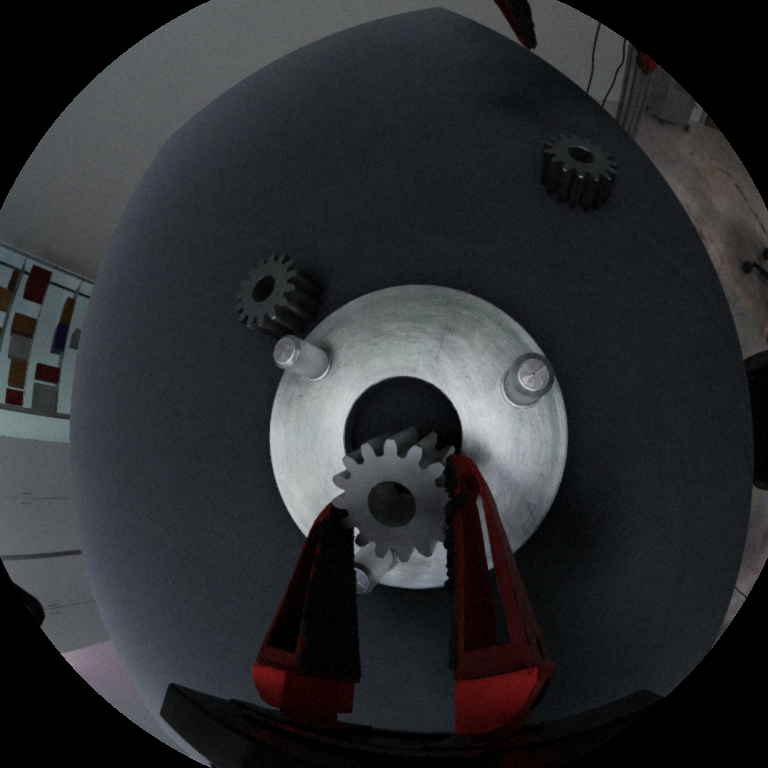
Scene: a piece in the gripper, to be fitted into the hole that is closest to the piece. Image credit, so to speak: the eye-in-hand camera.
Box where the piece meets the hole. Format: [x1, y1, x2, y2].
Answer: [300, 260, 670, 630]
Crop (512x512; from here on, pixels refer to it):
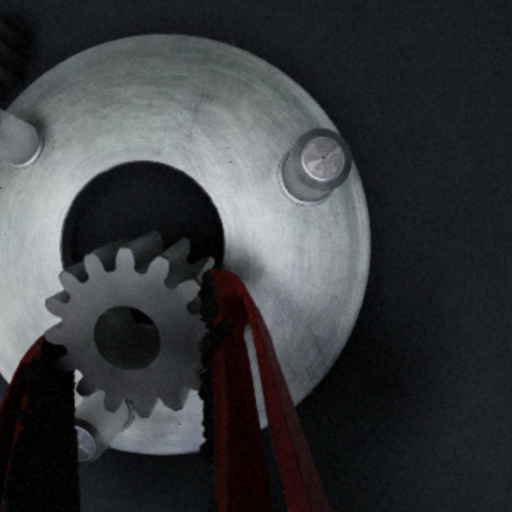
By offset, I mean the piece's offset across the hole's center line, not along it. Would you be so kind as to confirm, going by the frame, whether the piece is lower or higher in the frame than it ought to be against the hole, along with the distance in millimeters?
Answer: Lower, 17 mm
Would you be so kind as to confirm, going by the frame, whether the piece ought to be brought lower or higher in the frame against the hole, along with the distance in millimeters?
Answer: Higher, 17 mm
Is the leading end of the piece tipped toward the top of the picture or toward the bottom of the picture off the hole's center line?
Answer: up
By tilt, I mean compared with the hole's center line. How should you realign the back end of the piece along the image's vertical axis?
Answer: Tilt it up
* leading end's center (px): (155, 305)
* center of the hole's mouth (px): (137, 246)
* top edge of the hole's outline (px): (137, 161)
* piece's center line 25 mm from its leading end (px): (126, 338)
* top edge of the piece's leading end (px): (152, 230)
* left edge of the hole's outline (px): (60, 245)
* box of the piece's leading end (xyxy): [86, 231, 231, 372]
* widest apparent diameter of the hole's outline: 168 px
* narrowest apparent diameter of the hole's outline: 162 px
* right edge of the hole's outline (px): (224, 244)
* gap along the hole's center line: 6 mm
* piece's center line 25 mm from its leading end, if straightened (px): (129, 323)
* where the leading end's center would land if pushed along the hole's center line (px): (160, 302)
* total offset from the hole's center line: 18 mm
